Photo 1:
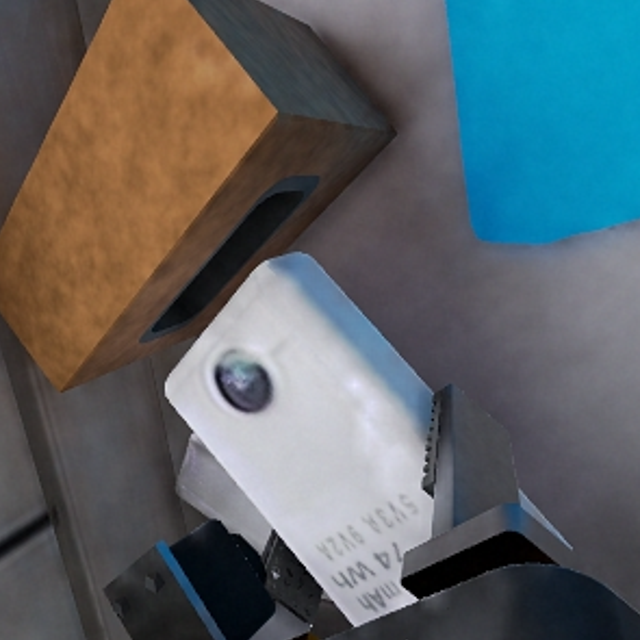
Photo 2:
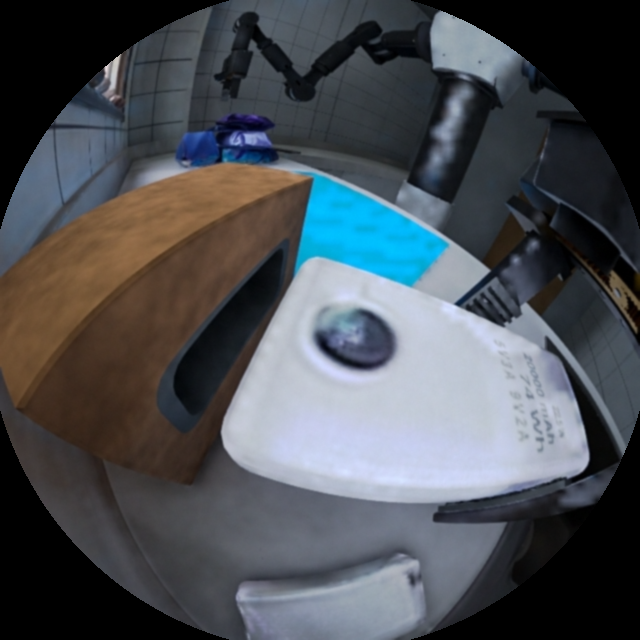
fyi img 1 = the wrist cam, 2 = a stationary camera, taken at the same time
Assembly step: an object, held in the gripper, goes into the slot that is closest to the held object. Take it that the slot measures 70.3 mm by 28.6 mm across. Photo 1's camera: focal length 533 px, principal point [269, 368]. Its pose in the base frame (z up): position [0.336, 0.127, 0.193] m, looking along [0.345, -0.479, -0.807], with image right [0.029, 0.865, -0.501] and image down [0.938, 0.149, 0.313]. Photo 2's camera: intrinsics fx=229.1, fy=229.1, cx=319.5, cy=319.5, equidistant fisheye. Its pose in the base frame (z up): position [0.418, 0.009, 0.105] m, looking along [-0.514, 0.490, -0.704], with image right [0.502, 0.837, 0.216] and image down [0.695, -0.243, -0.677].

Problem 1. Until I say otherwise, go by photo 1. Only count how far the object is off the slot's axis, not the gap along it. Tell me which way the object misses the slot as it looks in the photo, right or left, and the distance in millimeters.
Left, 10.7 millimeters
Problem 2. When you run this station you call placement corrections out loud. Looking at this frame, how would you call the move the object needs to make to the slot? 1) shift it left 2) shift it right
2
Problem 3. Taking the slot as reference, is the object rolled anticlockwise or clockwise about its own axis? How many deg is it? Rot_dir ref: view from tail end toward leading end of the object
1.5° anticlockwise
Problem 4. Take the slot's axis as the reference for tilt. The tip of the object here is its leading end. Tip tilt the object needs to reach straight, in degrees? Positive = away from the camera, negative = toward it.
-2.1°
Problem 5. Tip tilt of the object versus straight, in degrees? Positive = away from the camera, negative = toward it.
+2.1°
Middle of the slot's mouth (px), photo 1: [223, 266]
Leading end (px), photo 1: [223, 318]
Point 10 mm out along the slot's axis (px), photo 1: [241, 290]
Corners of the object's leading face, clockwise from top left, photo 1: [259, 257], [295, 247], [197, 363], [159, 382]
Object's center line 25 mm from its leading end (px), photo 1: [272, 375]
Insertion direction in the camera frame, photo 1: [-0.61, -0.79, 0.07]
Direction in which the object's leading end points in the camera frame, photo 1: [-0.65, -0.76, 0.11]
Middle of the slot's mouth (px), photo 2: [241, 320]
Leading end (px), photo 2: [267, 341]
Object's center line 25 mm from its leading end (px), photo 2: [350, 367]
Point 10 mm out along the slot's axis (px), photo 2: [267, 330]
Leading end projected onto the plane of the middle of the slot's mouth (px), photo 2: [227, 324]
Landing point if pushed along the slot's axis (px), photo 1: [198, 286]
